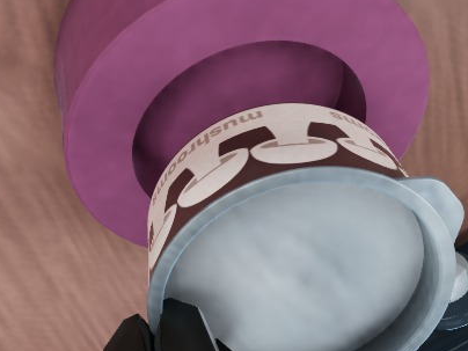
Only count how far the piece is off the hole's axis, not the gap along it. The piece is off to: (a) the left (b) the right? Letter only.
a

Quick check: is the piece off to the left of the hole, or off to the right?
It's off to the left.

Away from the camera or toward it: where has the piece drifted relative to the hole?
Away from it

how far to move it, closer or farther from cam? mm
closer, 1.4 mm

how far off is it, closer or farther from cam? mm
farther, 1.4 mm

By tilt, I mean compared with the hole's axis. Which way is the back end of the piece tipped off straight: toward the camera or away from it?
The back end is tipped toward the camera.
